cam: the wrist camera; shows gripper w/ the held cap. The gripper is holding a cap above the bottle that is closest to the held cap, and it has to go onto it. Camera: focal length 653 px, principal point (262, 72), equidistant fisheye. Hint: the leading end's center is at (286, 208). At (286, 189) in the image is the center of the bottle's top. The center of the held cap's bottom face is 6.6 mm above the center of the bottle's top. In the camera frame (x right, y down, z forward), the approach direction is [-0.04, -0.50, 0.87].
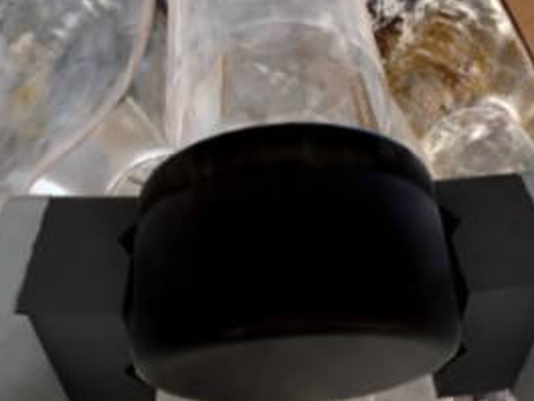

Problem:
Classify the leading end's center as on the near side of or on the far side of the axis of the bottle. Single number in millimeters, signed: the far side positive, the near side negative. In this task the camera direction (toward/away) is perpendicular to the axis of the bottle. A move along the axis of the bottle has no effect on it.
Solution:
-3.0
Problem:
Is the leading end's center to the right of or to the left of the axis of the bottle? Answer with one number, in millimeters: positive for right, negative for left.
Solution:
-0.2
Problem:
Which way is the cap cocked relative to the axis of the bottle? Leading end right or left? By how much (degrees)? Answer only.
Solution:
1.5° right
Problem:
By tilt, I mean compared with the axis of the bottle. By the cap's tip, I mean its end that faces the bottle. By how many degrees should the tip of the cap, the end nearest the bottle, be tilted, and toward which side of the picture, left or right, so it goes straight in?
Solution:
1.5° to the left
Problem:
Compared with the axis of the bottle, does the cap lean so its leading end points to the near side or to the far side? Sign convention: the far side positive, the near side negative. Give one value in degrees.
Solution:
-19.2
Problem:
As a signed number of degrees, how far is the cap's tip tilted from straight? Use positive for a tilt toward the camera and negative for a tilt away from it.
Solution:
+19.2°
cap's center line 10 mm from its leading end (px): (292, 299)
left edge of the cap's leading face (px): (141, 218)
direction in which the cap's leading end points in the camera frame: [-0.04, -0.76, 0.65]
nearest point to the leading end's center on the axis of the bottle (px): (290, 229)
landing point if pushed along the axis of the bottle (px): (282, 168)
